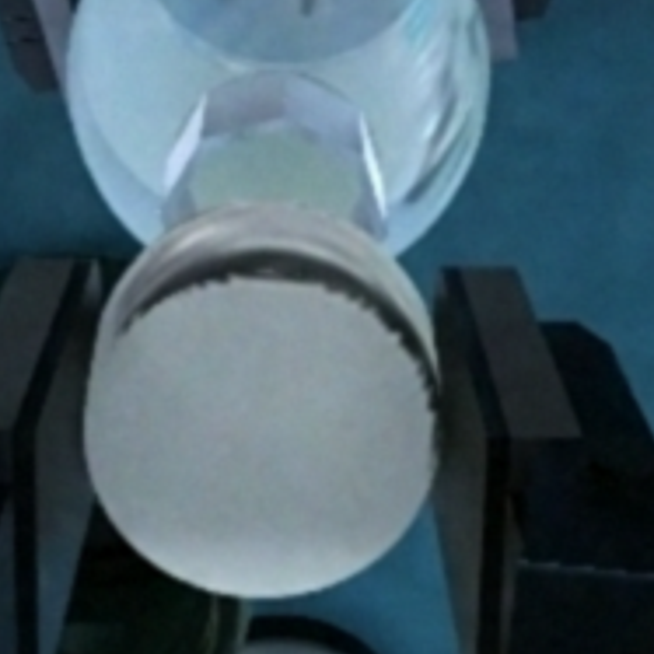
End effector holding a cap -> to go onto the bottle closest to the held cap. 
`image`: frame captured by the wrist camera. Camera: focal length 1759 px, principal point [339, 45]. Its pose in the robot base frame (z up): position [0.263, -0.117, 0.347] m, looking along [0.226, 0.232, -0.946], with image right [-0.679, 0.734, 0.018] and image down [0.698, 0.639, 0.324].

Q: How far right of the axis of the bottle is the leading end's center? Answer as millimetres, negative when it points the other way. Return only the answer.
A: -0.3

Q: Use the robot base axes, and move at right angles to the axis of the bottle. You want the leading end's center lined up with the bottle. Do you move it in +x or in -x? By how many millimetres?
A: +x, 1.8 mm

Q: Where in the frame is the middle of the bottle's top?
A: [273, 223]

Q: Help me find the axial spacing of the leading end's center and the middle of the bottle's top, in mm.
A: 33.8 mm

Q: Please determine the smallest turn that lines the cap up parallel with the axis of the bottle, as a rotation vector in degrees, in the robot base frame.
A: [-4, 5, 0]

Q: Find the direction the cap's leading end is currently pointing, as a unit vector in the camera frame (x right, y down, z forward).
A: [-0.03, -0.22, 0.98]

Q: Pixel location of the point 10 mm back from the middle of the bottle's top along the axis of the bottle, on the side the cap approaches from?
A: [271, 263]

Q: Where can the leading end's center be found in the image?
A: [265, 350]

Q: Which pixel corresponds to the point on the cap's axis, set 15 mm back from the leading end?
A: [264, 419]

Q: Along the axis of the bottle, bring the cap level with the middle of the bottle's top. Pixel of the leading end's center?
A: [272, 202]

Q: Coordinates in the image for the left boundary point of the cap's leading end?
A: [103, 345]

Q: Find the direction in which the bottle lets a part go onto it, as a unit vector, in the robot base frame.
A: [0.00, 0.00, -1.00]

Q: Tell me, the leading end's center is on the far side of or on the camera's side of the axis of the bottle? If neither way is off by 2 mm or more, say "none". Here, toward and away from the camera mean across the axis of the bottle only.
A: Camera's side

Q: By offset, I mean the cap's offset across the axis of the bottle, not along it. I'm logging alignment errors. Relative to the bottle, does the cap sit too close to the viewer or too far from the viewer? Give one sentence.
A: It sits too close to the viewer.

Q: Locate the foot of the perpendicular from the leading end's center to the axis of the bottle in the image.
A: [267, 375]

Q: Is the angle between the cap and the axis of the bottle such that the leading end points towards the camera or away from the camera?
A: Away

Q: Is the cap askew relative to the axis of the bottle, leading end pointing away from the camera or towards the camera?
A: Away
